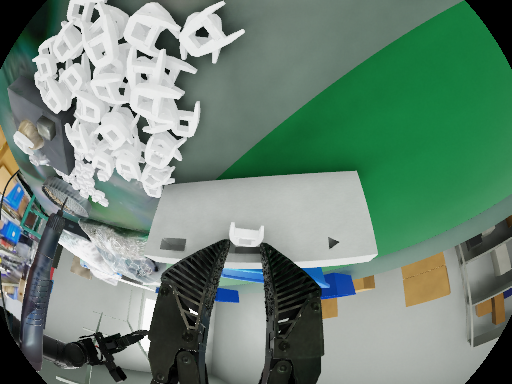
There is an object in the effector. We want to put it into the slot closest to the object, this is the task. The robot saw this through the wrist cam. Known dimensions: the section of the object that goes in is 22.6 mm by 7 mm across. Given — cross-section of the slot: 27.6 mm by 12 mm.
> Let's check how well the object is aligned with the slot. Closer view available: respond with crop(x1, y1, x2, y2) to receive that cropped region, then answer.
crop(180, 200, 280, 300)
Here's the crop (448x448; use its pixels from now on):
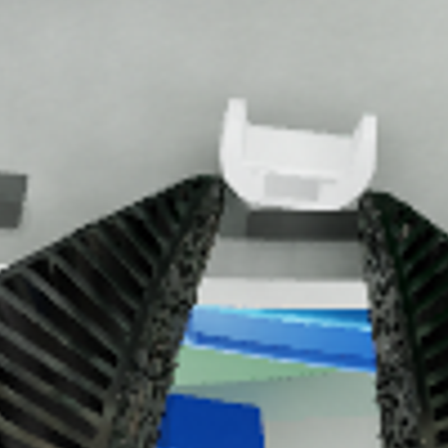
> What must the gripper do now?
Tilt the object's tail end 16° to the left and 3° toward the top of the picture, pivoting on its leading end. Twist it 2° anticlockwise, as seen from its tail end. Move the object 2 mm toward the bottom of the picture. Then push it straight in.
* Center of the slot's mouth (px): (292, 208)
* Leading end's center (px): (291, 189)
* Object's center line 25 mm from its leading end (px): (299, 139)
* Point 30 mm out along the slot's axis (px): (247, 142)
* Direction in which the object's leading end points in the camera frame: [-0.10, 0.53, 0.84]
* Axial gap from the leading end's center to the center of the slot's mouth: 5 mm
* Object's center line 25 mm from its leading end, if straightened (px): (253, 131)
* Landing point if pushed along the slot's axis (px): (297, 198)
